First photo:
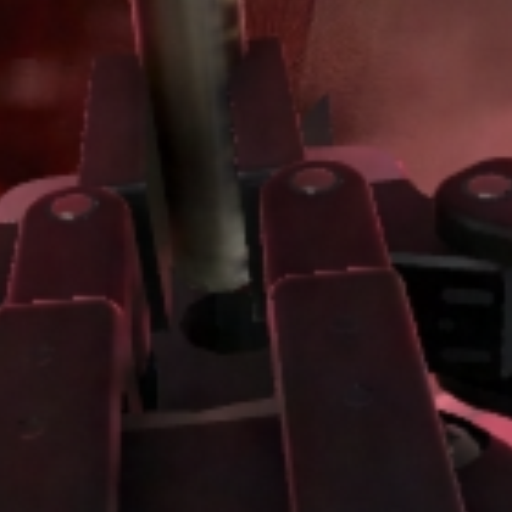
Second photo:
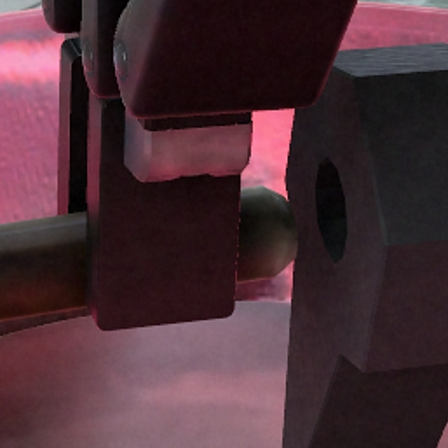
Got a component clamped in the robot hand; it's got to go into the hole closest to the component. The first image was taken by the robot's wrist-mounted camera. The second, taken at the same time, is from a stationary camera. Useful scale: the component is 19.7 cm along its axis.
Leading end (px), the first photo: (220, 282)
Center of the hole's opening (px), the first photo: (235, 320)
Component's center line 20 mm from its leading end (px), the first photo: (205, 164)
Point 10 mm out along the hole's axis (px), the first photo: (230, 266)
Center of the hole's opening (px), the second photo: (330, 210)
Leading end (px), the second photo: (296, 227)
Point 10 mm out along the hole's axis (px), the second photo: (271, 216)
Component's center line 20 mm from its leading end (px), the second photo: (176, 245)
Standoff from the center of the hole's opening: 6.2 mm
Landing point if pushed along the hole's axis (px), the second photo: (333, 223)
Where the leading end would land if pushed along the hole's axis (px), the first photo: (223, 315)
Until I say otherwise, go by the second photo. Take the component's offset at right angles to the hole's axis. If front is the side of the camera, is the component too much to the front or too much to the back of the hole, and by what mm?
Too much to the front, 0.9 mm.
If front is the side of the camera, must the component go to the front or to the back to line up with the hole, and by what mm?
To the back, 0.9 mm.
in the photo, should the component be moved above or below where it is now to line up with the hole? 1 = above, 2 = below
1
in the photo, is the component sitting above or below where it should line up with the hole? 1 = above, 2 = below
2
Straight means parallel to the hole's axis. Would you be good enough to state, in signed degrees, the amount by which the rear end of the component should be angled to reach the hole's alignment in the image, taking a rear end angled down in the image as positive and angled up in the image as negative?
-3°
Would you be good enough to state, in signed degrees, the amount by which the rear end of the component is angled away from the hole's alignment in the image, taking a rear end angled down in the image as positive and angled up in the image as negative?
+3°
